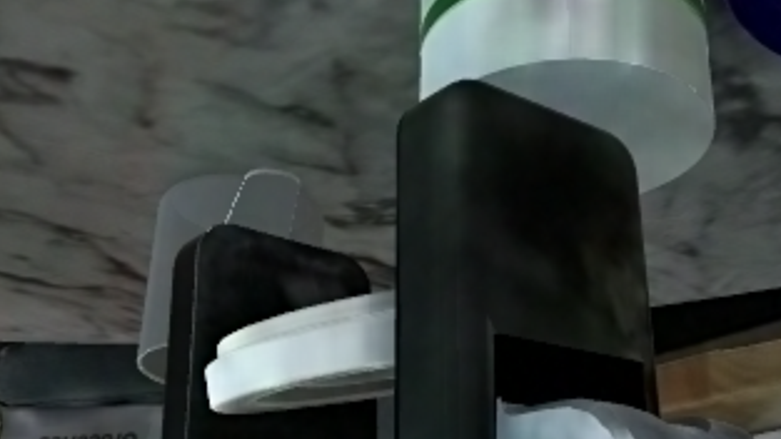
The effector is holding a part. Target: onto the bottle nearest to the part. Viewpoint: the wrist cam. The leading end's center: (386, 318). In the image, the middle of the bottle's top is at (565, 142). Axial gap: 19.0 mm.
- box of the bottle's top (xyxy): [419, 59, 715, 208]
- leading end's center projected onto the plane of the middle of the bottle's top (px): (391, 139)

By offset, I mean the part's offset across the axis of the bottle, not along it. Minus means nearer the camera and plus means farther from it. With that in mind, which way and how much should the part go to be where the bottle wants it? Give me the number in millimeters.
+1.0 mm

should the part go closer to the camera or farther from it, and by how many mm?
farther from the camera, 1.0 mm
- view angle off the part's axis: 82 degrees
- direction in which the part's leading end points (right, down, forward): [-0.18, -0.96, 0.19]
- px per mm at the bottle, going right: 10.1

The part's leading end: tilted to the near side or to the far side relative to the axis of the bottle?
near side

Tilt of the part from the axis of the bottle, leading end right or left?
left

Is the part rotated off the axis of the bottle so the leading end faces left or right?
left
